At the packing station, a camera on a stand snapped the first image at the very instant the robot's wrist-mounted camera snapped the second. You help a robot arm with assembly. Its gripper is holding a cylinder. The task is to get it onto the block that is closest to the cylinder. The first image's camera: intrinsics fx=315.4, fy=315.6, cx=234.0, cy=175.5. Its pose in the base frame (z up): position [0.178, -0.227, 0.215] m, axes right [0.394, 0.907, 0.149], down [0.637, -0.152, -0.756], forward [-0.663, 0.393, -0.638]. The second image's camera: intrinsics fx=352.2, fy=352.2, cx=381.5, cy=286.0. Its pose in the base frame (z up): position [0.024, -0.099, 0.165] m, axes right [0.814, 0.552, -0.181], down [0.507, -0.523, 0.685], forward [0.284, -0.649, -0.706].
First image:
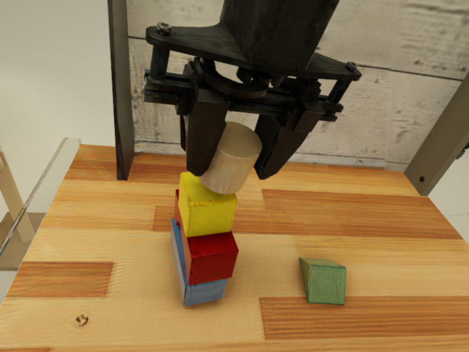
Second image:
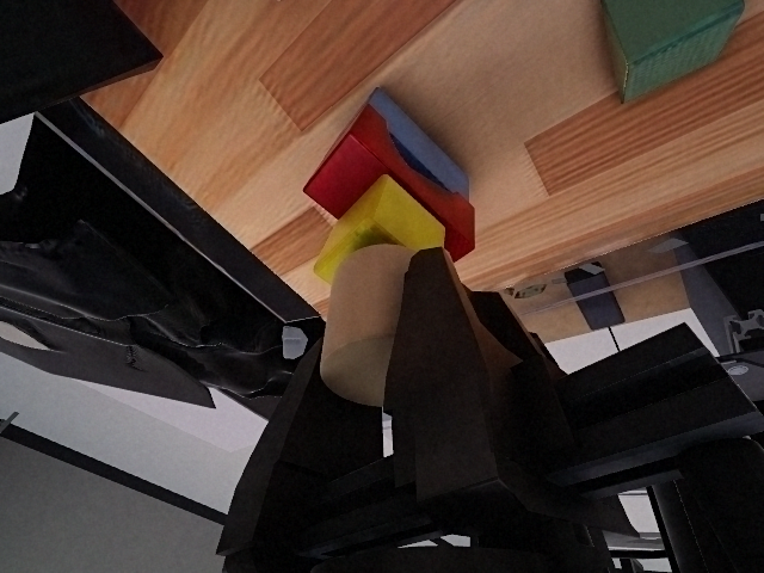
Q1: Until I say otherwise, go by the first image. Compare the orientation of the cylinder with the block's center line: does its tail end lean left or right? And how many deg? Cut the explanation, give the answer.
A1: 10° right

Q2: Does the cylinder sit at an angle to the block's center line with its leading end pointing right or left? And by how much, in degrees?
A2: 10° left

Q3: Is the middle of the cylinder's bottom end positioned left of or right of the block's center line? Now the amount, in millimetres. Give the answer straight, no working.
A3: 6.6 mm right

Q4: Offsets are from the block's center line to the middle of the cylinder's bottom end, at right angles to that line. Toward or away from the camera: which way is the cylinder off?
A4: Away from the camera

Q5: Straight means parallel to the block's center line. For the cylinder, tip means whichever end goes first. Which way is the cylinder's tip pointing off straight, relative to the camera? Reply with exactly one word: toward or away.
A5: away

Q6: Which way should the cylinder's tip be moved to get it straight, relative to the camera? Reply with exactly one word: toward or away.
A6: toward
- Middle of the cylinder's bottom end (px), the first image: (220, 175)
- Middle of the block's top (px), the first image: (208, 184)
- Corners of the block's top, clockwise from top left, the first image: (179, 171), (224, 167), (238, 199), (189, 205)
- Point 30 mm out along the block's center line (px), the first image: (213, 143)
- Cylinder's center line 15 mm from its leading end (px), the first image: (228, 157)
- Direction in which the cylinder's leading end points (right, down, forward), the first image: [-0.31, 0.66, 0.68]
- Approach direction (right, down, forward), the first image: [-0.15, 0.76, 0.64]
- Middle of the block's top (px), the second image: (373, 278)
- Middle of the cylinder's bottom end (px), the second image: (385, 285)
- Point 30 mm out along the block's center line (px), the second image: (348, 361)
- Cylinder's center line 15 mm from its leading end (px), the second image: (385, 327)
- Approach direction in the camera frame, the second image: [0.18, -0.69, 0.71]
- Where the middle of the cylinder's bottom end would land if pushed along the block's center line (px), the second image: (389, 268)
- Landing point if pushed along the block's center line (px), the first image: (219, 184)

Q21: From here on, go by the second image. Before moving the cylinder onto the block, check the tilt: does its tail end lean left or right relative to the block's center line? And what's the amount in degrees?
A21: 10° right

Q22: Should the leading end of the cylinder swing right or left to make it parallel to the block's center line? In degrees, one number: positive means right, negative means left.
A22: 10
